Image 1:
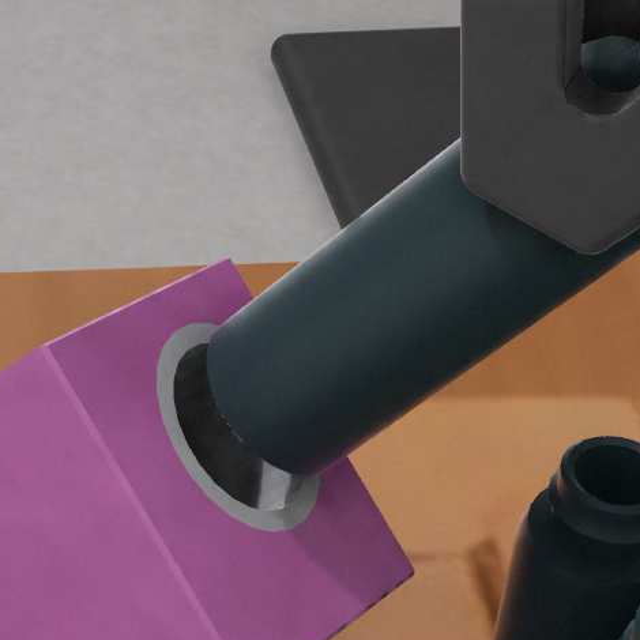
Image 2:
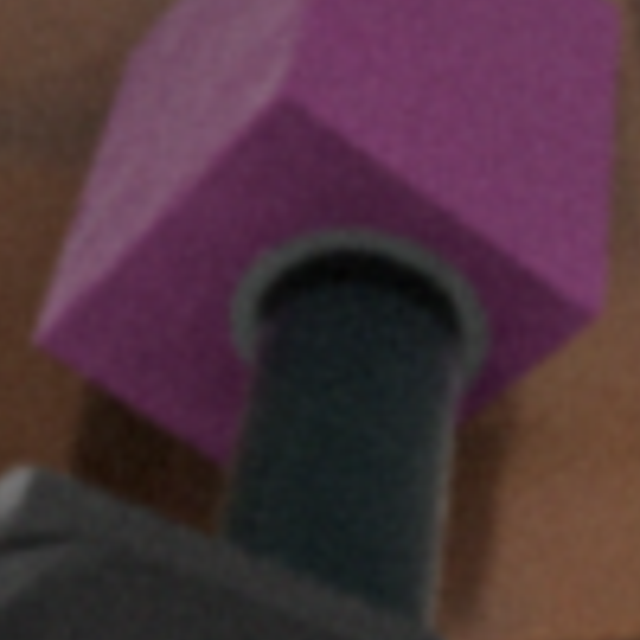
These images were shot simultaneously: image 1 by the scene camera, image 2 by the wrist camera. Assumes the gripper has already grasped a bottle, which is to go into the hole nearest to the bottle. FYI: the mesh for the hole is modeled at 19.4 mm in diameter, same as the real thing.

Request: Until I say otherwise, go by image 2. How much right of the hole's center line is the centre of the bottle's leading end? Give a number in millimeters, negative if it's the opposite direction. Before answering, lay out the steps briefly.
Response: Leading end at (356, 363), hole at (358, 331)
Gap along the axis ≈ 5.1 mm
Pushed straight in, it lands at (362, 327)
Its miss has a component of 4.1 px right
Scale that way ≈ 10.78 px/mm
Offset = 4.1 / 10.78 = 0.4 mm
Answer: 0.4
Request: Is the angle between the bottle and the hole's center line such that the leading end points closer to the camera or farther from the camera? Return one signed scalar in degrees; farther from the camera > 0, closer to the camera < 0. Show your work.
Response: Leading end at (356, 363)
20 mm back along its center line: (333, 504)
If it were straight, that would be at (329, 519)
The difference has a component of 14.9 px closer to the camera
At about 8.17 px/mm, that's 14.9 / 8.17 = 1.8 mm
Its tail end leans asin(1.8 / 20) = 5° that way, so its leading end points farther from the camera
Answer: 5
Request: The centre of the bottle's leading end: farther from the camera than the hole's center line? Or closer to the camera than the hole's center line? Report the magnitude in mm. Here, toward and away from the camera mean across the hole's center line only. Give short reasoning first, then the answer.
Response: Image 2: leading end at (356, 363), hole at (358, 331)
Image 1: leading end at (271, 399), hole at (240, 426)
Let g be the gap along the axis, d the offset away from image 2's camera, and s the offset to the right in image 2
s ≈ 0.4 mm
In image 2 it looks 2.9 mm out along the axis: 0.66 g + 0.75 d = 2.9
In image 1 it looks -0.7 mm across the axis (down is positive): 0.85 d - 0.52 s = -0.7
Solving: g = 5.1 mm, d = -0.6 mm
Answer: Closer, 0.6 mm
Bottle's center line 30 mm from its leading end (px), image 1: (468, 253)
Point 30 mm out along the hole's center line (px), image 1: (452, 300)
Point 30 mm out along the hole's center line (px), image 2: (316, 566)
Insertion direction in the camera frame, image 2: [0.19, -0.68, 0.71]
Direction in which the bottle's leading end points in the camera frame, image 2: [0.18, -0.61, 0.77]
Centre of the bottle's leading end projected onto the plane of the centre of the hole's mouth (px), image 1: (236, 420)
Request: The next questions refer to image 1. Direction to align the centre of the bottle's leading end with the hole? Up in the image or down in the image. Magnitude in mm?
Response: Down, 0.7 mm
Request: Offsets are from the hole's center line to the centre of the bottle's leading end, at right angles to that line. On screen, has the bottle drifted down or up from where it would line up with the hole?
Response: Up
